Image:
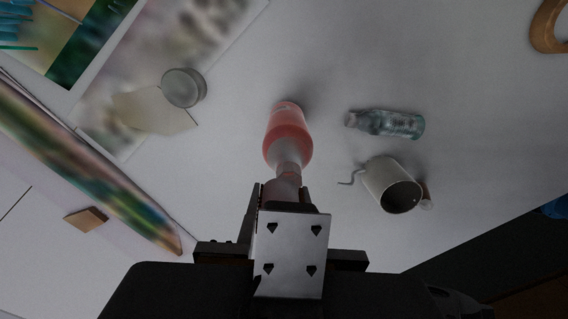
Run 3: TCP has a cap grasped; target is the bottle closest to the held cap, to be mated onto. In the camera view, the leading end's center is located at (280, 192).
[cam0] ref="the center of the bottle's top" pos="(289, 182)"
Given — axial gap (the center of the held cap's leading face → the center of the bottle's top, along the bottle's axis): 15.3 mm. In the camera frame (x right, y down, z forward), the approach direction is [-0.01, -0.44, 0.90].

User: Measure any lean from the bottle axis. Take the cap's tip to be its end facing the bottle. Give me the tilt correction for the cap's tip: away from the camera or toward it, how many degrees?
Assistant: Away from the camera, 8°
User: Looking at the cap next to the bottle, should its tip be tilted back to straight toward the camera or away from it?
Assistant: Its tip should be tilted back away from the camera.
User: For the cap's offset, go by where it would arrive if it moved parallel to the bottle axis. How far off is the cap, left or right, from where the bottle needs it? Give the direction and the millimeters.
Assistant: 7.9 mm left
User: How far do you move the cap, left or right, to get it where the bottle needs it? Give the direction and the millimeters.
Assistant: 7.9 mm right
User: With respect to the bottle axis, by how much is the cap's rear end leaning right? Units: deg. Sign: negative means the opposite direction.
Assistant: 0
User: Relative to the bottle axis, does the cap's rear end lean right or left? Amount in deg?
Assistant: 0°
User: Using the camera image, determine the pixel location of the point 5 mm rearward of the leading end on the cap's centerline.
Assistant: (280, 196)
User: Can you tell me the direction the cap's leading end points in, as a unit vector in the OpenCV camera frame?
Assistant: [-0.01, -0.56, 0.83]
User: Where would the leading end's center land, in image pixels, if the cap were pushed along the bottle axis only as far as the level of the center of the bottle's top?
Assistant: (280, 182)
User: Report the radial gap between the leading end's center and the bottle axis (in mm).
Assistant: 7.9
